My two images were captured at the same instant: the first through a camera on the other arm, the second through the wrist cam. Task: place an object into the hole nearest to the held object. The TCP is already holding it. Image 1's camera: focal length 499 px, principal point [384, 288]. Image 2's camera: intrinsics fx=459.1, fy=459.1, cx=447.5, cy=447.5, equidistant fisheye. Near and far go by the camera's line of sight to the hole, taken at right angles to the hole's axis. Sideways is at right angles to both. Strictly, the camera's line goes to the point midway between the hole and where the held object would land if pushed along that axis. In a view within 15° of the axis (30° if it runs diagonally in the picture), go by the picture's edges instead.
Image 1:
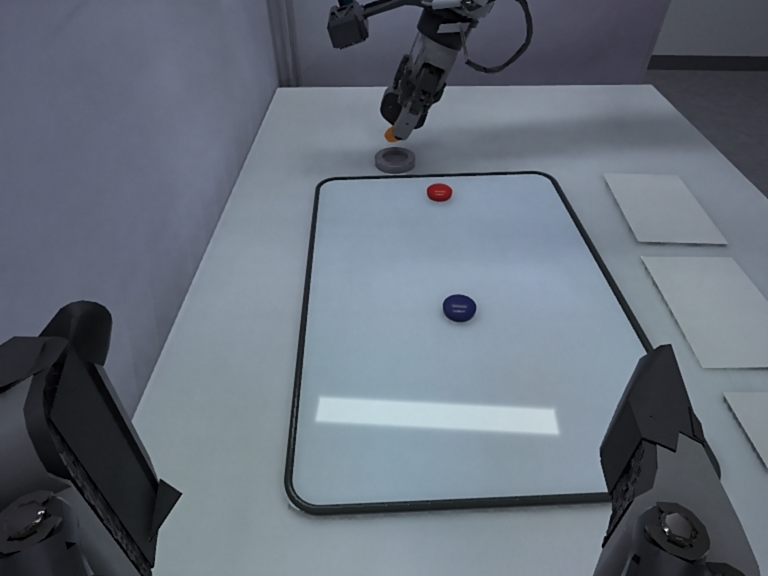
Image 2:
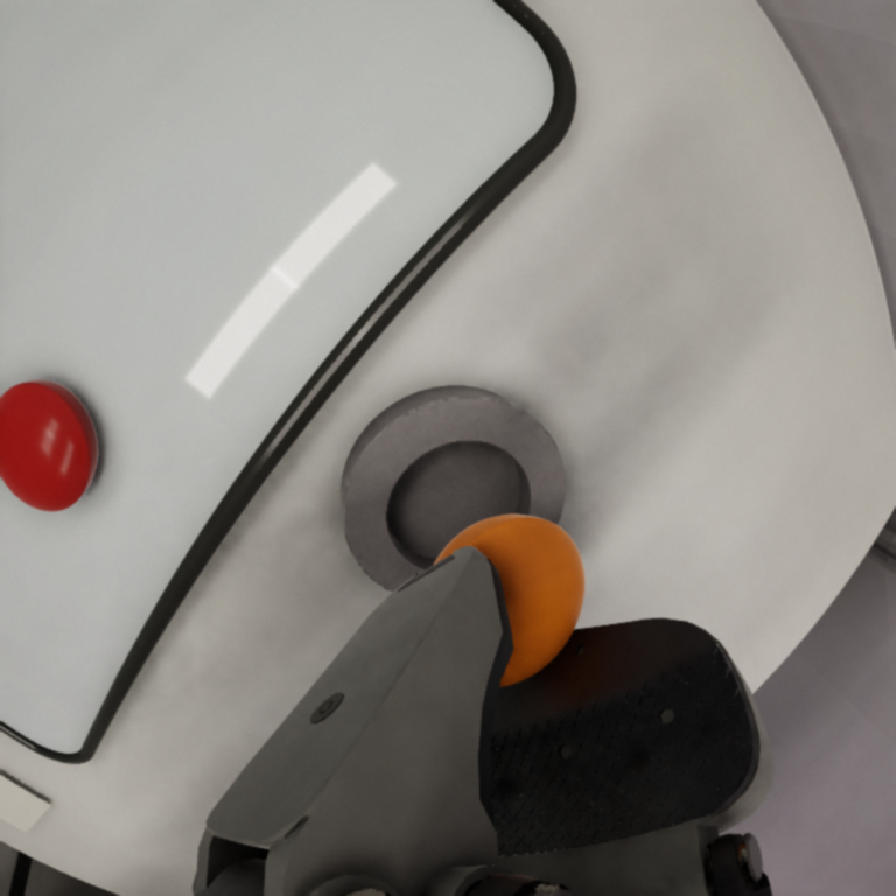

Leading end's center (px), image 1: [397, 135]
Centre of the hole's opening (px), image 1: [395, 156]
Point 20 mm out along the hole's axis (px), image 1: [395, 142]
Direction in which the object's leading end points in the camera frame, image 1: [0.36, 0.68, 0.64]
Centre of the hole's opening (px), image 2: [461, 511]
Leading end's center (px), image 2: [496, 595]
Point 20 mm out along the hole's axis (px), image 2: [490, 560]
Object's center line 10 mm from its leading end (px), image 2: [530, 614]
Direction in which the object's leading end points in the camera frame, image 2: [-0.46, -0.05, 0.89]
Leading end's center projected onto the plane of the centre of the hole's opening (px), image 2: [453, 518]
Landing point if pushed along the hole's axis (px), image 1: [396, 156]

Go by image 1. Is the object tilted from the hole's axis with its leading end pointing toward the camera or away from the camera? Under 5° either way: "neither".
neither

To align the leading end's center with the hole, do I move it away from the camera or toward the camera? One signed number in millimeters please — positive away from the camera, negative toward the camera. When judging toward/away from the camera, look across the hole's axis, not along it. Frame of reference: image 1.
0.1

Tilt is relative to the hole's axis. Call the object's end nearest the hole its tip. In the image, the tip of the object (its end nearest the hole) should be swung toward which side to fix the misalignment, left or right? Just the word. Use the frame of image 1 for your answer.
left

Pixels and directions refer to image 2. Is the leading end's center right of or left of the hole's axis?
Left

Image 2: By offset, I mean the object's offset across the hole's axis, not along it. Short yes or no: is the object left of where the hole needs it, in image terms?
Yes
